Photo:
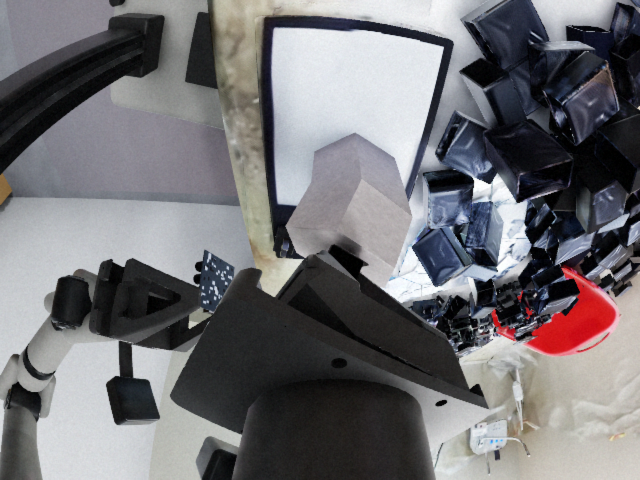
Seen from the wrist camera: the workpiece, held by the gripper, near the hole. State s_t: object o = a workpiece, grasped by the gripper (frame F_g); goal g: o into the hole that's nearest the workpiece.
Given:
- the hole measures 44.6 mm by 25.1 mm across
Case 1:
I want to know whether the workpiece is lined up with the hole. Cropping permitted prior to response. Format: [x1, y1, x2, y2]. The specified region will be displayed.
[280, 170, 410, 300]
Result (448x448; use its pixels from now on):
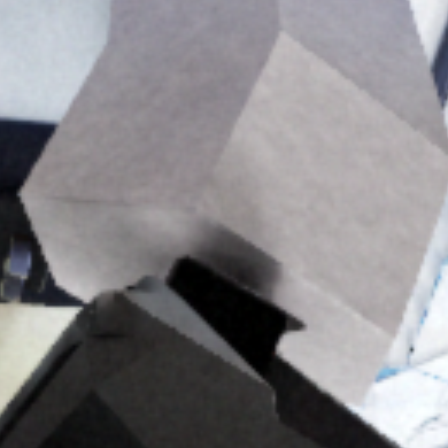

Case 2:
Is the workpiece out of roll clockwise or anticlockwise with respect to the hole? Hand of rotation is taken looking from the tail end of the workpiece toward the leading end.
anticlockwise

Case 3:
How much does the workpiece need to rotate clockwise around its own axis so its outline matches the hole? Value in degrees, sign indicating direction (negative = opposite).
8

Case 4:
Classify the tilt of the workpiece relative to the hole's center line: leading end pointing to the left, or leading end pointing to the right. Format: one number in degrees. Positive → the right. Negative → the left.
1

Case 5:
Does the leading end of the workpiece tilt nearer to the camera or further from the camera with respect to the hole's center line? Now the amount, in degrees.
1° further

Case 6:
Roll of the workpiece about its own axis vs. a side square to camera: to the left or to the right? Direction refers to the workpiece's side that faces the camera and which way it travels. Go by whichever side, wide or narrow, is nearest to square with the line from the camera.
right

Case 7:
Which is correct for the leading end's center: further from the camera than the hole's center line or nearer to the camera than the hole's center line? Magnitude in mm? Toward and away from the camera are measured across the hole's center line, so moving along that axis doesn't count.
2.6 mm nearer
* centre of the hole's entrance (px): (201, 310)
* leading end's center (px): (200, 309)
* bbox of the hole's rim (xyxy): [108, 256, 311, 351]
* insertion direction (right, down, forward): [0.42, -0.83, 0.36]
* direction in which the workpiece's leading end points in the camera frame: [0.43, -0.82, 0.37]

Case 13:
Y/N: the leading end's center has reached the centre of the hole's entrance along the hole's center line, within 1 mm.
yes
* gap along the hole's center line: 0.8 mm
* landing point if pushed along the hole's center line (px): (202, 305)
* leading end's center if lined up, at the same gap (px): (199, 313)
